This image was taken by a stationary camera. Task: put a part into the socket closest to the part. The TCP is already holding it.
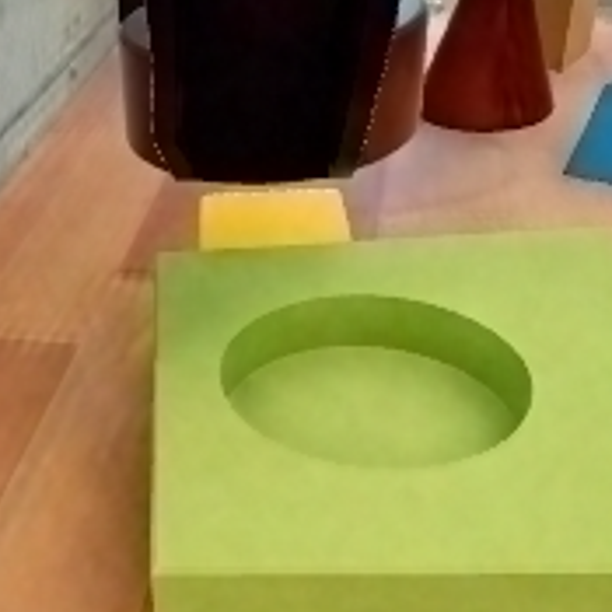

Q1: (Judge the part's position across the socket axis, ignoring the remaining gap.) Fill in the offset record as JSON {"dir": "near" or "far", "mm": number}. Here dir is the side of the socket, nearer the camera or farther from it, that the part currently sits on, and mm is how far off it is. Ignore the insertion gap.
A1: {"dir": "far", "mm": 17.1}

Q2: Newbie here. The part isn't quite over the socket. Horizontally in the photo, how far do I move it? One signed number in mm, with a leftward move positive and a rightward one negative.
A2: -15.2 mm
